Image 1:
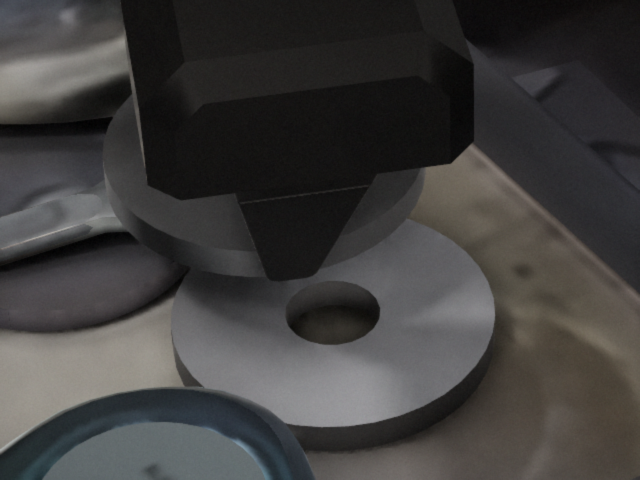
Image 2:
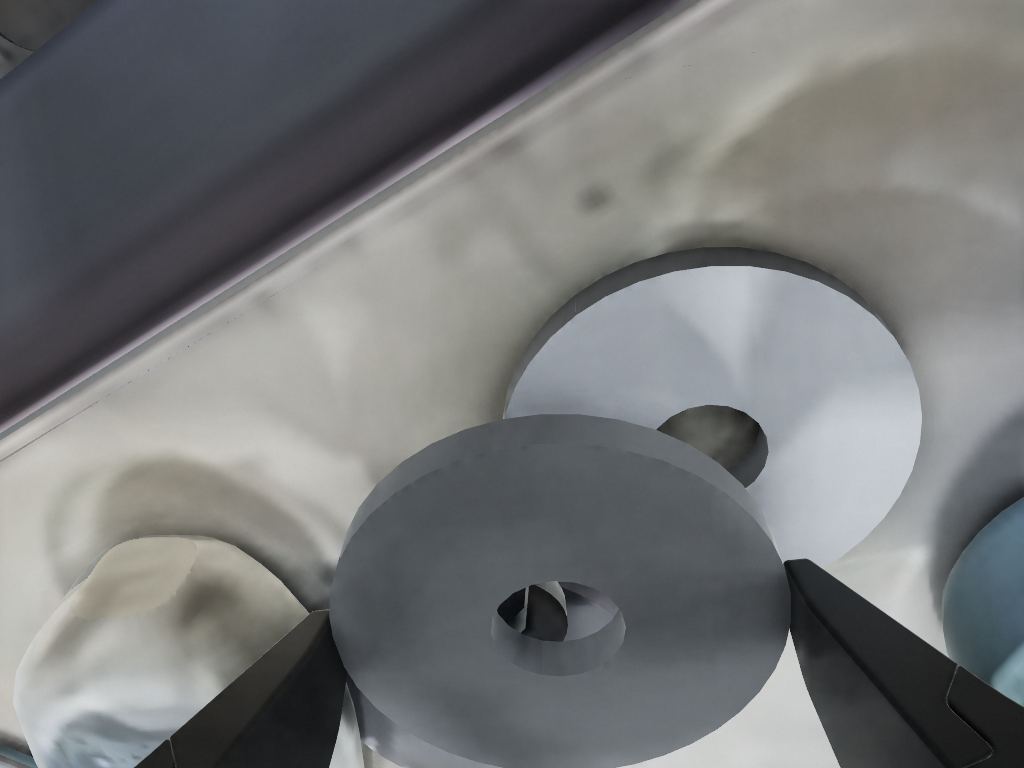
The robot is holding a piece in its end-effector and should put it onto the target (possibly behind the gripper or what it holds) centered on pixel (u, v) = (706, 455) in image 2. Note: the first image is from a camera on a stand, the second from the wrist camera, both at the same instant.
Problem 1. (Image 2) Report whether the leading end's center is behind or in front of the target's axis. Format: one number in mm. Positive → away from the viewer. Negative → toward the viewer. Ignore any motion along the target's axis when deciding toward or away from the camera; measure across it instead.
10
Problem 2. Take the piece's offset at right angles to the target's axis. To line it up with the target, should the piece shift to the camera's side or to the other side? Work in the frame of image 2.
the camera's side
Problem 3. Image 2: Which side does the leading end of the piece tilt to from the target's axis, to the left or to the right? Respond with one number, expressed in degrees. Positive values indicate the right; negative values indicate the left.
-1
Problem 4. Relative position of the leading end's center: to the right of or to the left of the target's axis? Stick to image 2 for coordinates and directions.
left
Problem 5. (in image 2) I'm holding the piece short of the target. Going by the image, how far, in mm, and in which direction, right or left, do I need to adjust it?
29 mm, right
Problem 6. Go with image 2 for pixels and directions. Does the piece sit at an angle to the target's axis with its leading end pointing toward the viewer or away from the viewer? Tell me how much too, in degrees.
1° away
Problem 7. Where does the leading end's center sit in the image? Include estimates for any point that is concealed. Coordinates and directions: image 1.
[265, 169]
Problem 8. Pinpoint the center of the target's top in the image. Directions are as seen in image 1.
[332, 312]
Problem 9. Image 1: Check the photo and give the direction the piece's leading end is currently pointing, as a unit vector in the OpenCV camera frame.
[0.03, 0.75, 0.66]
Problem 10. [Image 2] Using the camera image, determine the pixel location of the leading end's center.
[557, 596]
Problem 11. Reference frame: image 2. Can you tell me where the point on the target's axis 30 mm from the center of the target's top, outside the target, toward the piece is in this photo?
[737, 574]
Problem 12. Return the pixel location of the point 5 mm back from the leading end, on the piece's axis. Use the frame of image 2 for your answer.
[557, 618]
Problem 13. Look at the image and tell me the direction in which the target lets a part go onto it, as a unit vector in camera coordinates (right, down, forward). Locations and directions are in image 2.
[0.04, -0.53, 0.85]
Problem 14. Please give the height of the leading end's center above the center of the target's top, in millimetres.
21
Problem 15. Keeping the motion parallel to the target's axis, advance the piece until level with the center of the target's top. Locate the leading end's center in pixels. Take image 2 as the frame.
[556, 515]
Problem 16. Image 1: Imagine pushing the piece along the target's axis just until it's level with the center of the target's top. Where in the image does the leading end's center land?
[269, 238]
